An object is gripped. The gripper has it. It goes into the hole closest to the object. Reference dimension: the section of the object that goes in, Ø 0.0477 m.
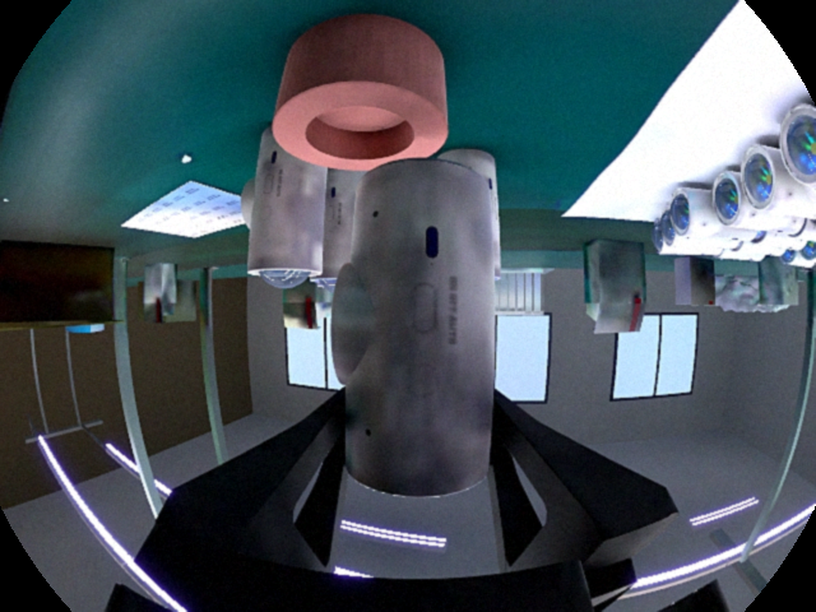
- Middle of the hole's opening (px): [359, 136]
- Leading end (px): [423, 191]
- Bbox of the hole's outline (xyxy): [305, 106, 414, 159]
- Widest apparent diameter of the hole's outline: 109 px
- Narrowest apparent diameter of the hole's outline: 53 px
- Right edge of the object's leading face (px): [486, 197]
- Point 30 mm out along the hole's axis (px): [356, 197]
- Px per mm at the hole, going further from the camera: 1.1
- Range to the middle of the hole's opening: 14.7 cm
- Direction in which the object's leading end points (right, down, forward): [0.03, -0.99, 0.11]
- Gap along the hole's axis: 33.8 mm
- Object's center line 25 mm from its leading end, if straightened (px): [423, 259]
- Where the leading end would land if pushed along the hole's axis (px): [422, 114]

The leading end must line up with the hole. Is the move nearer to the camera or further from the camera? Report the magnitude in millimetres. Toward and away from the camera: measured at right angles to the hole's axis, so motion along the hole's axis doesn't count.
18.8 mm further

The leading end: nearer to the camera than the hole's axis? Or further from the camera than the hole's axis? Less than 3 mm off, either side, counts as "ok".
Nearer

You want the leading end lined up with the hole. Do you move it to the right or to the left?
Left

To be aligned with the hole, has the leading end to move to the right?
No

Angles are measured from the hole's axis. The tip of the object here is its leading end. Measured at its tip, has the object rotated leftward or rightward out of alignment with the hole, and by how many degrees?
Rightward, 2°

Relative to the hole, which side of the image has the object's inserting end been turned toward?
Right

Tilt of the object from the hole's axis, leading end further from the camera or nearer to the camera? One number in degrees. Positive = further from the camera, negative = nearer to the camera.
+7
